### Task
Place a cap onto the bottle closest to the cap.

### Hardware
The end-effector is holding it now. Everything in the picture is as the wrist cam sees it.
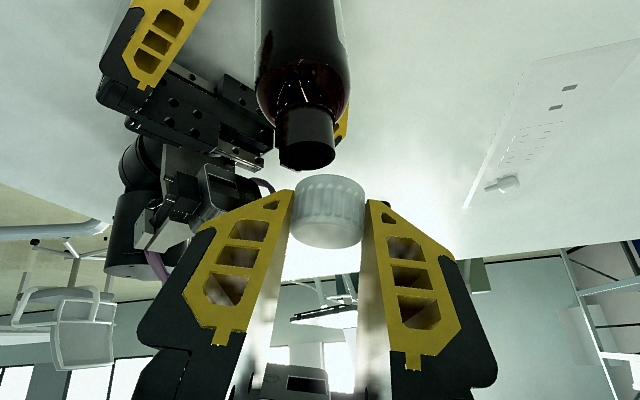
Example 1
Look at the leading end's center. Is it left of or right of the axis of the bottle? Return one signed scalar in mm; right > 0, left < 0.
8.6
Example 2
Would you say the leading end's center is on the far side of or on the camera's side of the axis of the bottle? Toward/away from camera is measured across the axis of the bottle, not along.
Camera's side
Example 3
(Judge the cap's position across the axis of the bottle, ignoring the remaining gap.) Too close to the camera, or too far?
Too close.
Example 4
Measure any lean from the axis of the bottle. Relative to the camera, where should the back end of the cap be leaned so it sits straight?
Away from the camera
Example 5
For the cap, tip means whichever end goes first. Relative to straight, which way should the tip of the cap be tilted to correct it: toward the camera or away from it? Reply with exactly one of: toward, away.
toward
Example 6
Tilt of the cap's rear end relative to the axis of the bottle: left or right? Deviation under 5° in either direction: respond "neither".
Left
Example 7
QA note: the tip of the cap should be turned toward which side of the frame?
Left
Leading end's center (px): (329, 194)
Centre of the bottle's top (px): (307, 157)
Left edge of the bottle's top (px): (278, 159)
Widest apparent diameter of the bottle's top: 57 px
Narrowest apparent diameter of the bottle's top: 30 px
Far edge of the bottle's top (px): (309, 170)
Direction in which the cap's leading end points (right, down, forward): [0.09, -0.86, 0.50]
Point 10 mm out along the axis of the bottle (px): (308, 176)
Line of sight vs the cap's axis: 59°
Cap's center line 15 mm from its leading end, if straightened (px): (332, 227)
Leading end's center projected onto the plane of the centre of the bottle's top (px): (326, 153)
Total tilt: 11°
